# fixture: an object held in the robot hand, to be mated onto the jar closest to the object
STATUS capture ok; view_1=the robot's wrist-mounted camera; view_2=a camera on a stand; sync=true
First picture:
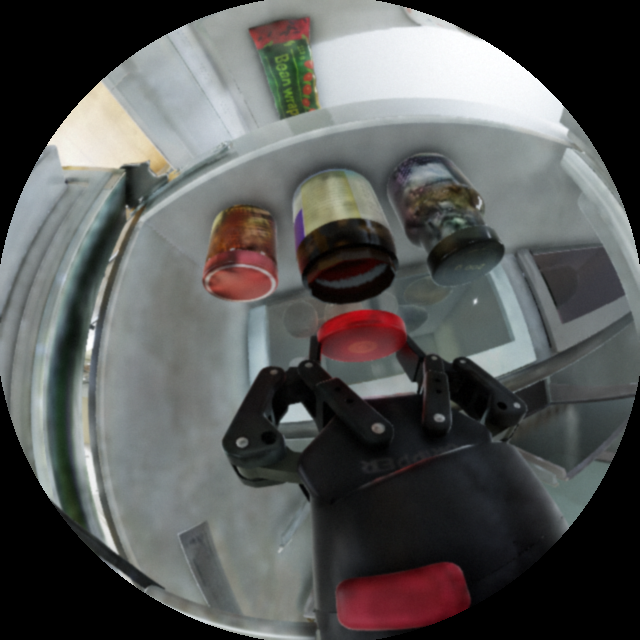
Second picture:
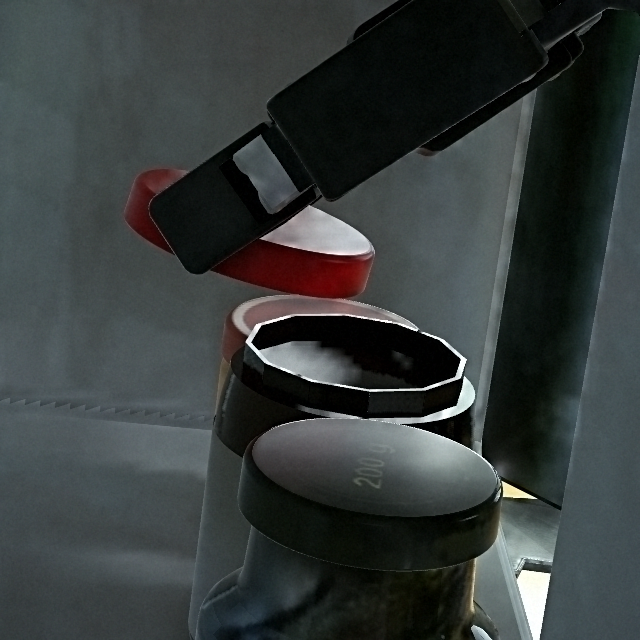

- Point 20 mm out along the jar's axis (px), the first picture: x=359, y=314
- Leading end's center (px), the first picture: x=361, y=333
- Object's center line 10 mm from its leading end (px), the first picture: x=362, y=346
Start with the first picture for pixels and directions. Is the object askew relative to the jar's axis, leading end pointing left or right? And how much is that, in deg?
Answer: 4 degrees right
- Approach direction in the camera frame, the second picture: [-0.12, 0.94, 0.32]
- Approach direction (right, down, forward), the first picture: [-0.12, -0.93, 0.36]
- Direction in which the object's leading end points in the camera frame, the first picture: [-0.01, -0.86, 0.51]
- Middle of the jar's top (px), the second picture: x=356, y=350
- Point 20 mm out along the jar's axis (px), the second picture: x=366, y=277
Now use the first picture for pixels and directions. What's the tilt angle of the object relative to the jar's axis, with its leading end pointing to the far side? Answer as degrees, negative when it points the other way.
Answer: +11
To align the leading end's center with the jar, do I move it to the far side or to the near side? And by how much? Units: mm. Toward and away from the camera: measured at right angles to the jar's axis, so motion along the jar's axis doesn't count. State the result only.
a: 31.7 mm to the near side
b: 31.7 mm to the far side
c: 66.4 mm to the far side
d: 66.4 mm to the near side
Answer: a
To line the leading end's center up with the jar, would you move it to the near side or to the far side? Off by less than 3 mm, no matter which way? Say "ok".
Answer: Near side
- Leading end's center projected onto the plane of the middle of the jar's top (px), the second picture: x=234, y=336
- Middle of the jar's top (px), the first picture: x=353, y=285
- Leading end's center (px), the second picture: x=244, y=251
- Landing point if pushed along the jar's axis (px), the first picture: x=355, y=304
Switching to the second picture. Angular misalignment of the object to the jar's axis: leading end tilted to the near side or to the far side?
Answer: Near side
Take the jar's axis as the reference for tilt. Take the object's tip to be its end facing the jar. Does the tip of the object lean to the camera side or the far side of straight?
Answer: It leans to the camera side, by 4°.
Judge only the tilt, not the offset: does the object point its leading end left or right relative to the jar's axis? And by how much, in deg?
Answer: 11 degrees left
